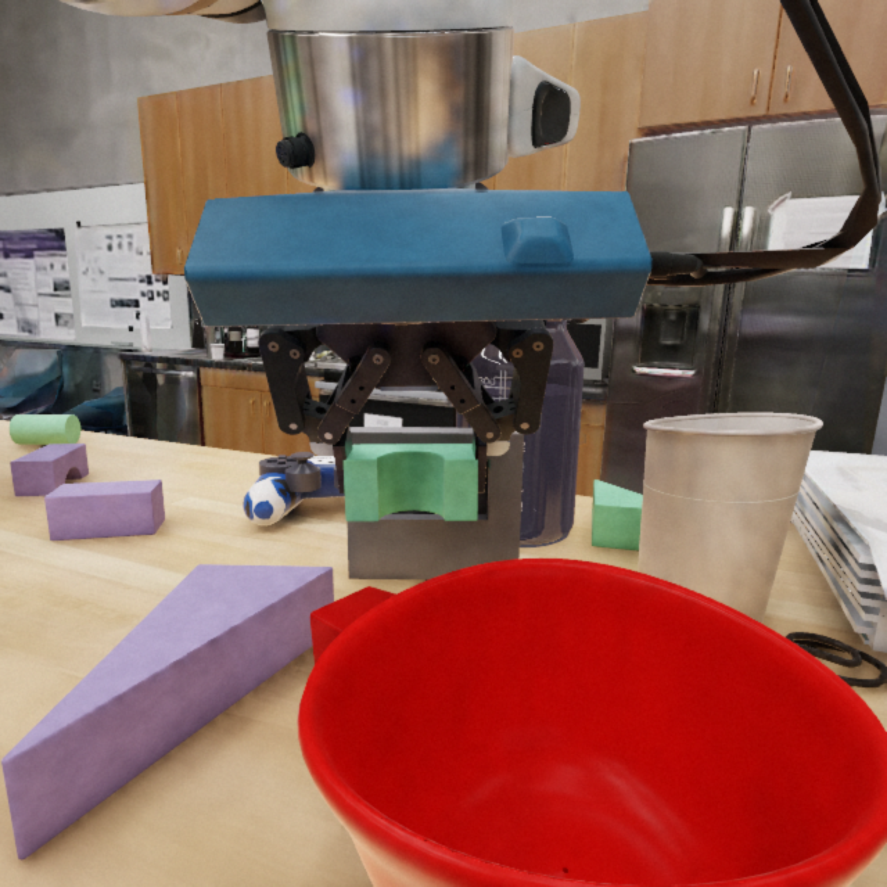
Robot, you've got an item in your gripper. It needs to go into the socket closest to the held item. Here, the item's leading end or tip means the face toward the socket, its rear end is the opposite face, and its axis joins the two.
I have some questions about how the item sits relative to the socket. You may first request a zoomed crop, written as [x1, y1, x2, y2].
[280, 360, 570, 650]
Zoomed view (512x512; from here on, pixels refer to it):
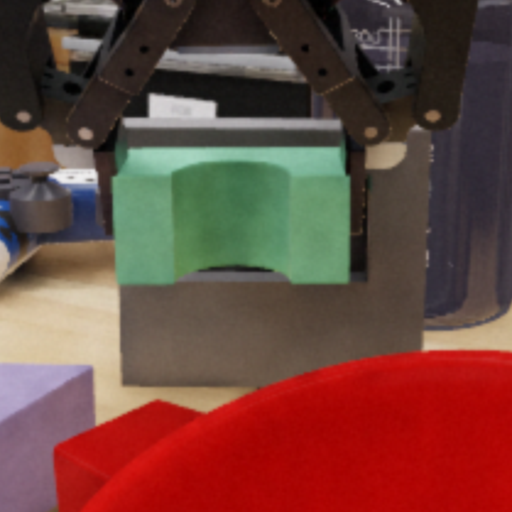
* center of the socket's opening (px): (263, 228)
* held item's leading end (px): (236, 198)
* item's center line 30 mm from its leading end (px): (232, 224)
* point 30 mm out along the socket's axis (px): (261, 254)
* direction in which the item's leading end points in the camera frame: [0.00, -0.23, 0.97]
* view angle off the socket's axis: 17°
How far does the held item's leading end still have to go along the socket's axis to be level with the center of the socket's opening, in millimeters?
Can't tell exactly from this far: about 0 to 39 mm. A closer look would help.
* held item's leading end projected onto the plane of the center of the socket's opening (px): (239, 184)
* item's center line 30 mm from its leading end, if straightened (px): (232, 223)
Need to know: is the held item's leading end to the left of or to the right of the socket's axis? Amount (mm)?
left, 11 mm
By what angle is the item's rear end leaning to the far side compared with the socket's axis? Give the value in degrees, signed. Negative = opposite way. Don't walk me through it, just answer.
1
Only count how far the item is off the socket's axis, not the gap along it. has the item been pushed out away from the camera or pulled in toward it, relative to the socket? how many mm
pulled in toward the camera, 16 mm
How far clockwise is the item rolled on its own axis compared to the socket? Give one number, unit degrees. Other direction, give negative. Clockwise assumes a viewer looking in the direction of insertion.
-1
